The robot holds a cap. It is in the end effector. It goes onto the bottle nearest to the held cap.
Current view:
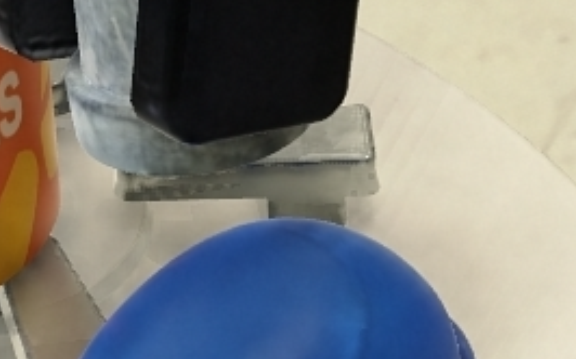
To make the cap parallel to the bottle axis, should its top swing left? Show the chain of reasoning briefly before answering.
Bottom at (198, 117)
10 mm back along its center line: (184, 30)
If it were straight, that would be at (192, 39)
The difference has a component of 7.5 px left
At about 9.98 px/mm, that's 7.5 / 9.98 = 0.8 mm
Its top leans asin(0.8 / 10) = 5° that way, so its bottom points right
Final answer: No
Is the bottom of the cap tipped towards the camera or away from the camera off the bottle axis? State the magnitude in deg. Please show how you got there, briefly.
Bottom at (198, 117)
10 mm back along its center line: (184, 30)
If it were straight, that would be at (192, 39)
The difference has a component of 11.2 px away from the camera
At about 5.92 px/mm, that's 11.2 / 5.92 = 1.9 mm
Its top leans asin(1.9 / 10) = 11° that way, so its bottom points towards the camera
Final answer: 11° towards
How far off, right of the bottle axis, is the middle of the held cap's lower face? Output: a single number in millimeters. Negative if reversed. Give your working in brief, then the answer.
Bottom at (198, 117), bottle at (265, 272)
Gap along the axis ≈ 18.2 mm
Pushed straight on, it lands at (209, 246)
Its miss has a component of 53.7 px left
Scale that way ≈ 9.12 px/mm
Offset = 53.7 / 9.12 = 5.9 mm
Final answer: -5.9
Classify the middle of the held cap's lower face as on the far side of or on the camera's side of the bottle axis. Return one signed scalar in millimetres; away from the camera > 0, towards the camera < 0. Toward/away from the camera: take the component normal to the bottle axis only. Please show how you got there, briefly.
Bottom at (198, 117), bottle at (265, 272)
Gap along the axis ≈ 18.2 mm
Pushed straight on, it lands at (209, 246)
Its miss has a component of 29.8 px away from the camera
Scale that way ≈ 6.16 px/mm
Offset = 29.8 / 6.16 = 4.8 mm
Final answer: +4.8
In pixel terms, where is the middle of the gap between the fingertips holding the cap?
(156, 76)
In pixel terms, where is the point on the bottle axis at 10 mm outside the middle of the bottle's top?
(261, 203)
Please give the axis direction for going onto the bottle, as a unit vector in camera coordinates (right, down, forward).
[-0.02, 0.70, 0.71]
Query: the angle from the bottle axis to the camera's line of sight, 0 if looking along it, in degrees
47
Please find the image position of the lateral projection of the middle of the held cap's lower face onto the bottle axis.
(257, 143)
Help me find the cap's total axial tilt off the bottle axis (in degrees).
12
